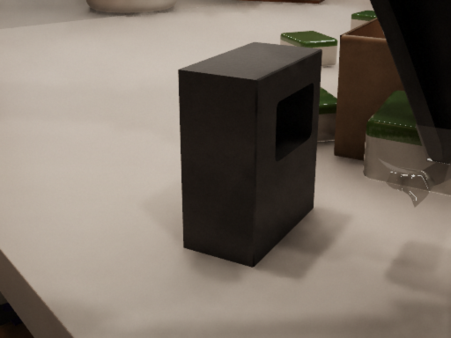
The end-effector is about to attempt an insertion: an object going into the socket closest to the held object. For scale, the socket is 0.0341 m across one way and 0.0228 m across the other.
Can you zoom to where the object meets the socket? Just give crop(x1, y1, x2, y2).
crop(220, 50, 440, 270)
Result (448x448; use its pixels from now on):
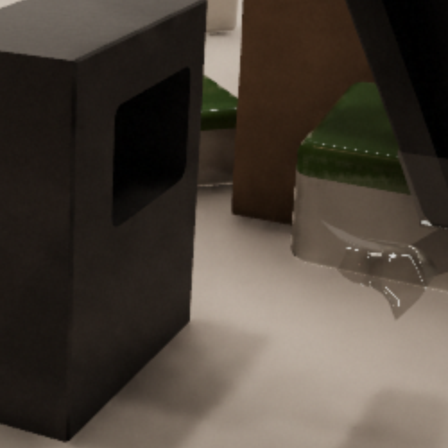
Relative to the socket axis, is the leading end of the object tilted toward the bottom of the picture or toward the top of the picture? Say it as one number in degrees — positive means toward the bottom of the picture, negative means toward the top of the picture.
-1
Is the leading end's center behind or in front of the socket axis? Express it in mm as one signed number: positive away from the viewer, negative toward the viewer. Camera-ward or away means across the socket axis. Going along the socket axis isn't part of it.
-1.8
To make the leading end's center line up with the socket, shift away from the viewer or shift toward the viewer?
away
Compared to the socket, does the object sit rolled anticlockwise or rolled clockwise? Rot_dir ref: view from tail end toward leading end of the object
anticlockwise
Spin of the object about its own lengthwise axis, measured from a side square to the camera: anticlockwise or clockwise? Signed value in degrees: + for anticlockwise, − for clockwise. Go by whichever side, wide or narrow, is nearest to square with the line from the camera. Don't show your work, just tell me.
25
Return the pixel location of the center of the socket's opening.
(152, 144)
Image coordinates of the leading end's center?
(319, 166)
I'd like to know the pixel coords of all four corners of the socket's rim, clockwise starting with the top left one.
(115, 107), (191, 64), (185, 176), (111, 232)
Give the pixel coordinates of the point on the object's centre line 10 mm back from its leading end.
(377, 176)
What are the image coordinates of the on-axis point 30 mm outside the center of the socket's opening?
(311, 170)
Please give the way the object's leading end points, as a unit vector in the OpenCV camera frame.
[-0.88, -0.20, 0.44]
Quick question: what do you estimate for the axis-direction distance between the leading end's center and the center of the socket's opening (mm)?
31.6 mm
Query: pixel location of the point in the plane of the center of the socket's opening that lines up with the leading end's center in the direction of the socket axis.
(150, 139)
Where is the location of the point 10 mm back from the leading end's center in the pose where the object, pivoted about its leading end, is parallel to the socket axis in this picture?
(377, 175)
